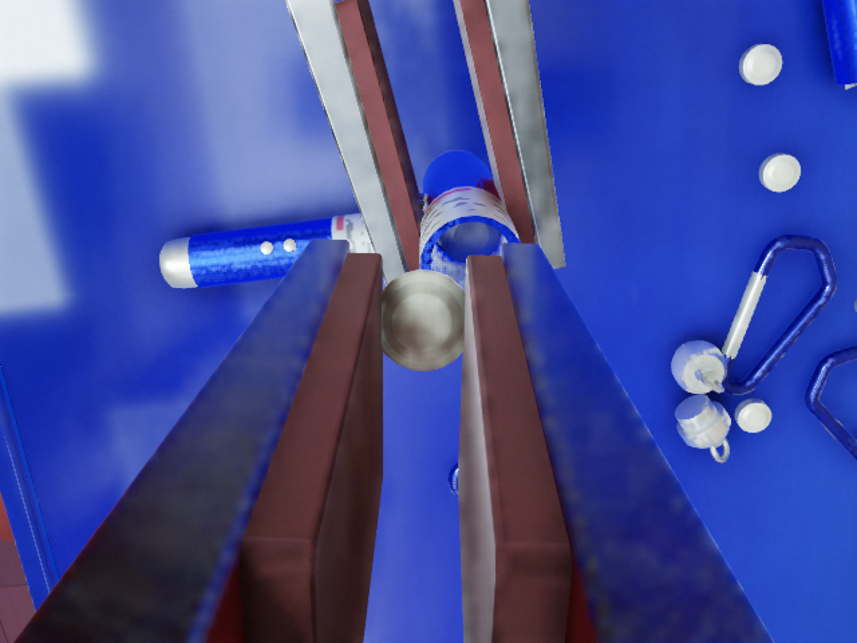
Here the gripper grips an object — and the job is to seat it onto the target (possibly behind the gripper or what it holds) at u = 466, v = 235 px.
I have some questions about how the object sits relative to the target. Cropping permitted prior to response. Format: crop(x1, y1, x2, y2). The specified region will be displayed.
crop(280, 80, 580, 380)
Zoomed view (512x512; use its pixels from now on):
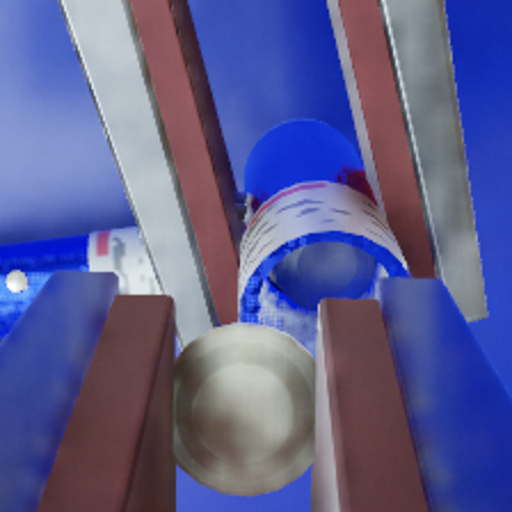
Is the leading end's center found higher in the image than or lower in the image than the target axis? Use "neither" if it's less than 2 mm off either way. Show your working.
Leading end at (245, 405), target at (318, 264)
Gap along the axis ≈ 43.2 mm
Pushed straight on, it lands at (258, 229)
Its miss has a component of 34.6 px toward the top of the picture
Scale that way ≈ 11.71 px/mm
Offset = 34.6 / 11.71 = 3.0 mm
Answer: Higher
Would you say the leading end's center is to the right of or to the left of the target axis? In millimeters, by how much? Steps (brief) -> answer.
Leading end at (245, 405), target at (318, 264)
Gap along the axis ≈ 43.2 mm
Pushed straight on, it lands at (258, 229)
Its miss has a component of 60.4 px to the left
Scale that way ≈ 11.95 px/mm
Offset = 60.4 / 11.95 = 5.1 mm
Answer: Left, 5.1 mm
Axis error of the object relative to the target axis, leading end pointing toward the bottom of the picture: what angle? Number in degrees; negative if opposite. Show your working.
Leading end at (245, 405)
10 mm back along its center line: (239, 428)
If it were straight, that would be at (240, 478)
The difference has a component of 47.5 px toward the top of the picture
At about 19.92 px/mm, that's 47.5 / 19.92 = 2.4 mm
Its back end leans asin(2.4 / 10) = 14° that way, so its leading end points toward the bottom of the picture
Answer: 14
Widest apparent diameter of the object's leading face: 168 px
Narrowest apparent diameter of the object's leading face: 164 px
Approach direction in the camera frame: [0.02, -0.34, 0.94]
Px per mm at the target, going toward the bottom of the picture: 11.6
